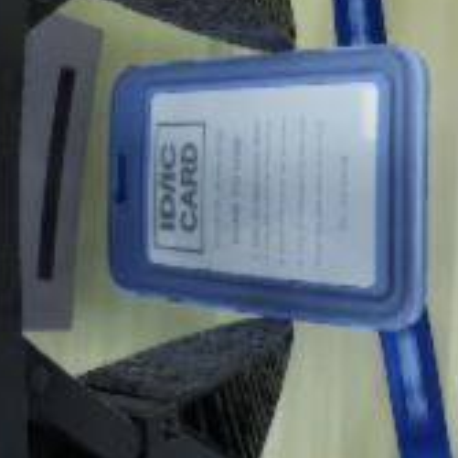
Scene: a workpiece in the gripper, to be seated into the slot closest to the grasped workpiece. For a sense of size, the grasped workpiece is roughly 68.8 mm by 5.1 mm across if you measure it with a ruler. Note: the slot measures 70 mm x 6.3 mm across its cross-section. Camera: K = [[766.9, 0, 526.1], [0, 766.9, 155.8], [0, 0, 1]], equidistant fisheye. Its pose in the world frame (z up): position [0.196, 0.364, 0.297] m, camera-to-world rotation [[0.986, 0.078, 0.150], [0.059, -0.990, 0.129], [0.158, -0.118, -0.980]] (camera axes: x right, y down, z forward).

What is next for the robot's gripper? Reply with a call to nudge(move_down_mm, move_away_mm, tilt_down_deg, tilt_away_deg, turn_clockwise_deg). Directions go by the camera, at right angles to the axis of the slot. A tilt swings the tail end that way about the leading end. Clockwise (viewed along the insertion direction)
nudge(-1.2, -8.9, 0, -4, 7)

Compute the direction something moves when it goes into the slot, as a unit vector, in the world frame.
[-0.85, 0.00, -0.53]

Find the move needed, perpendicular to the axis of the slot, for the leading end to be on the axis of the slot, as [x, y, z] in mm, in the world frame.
[-4.7, 0.4, 7.6]
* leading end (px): (111, 178)
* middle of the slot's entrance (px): (54, 172)
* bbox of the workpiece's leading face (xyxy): [106, 80, 121, 276]
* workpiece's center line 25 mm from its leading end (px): (165, 180)
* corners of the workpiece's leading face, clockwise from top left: (109, 80), (121, 82), (118, 275), (106, 276)
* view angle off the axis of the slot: 32 degrees
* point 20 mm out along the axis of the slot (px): (87, 173)
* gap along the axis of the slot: 21 mm
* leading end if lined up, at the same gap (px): (89, 173)
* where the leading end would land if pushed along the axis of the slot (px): (75, 177)
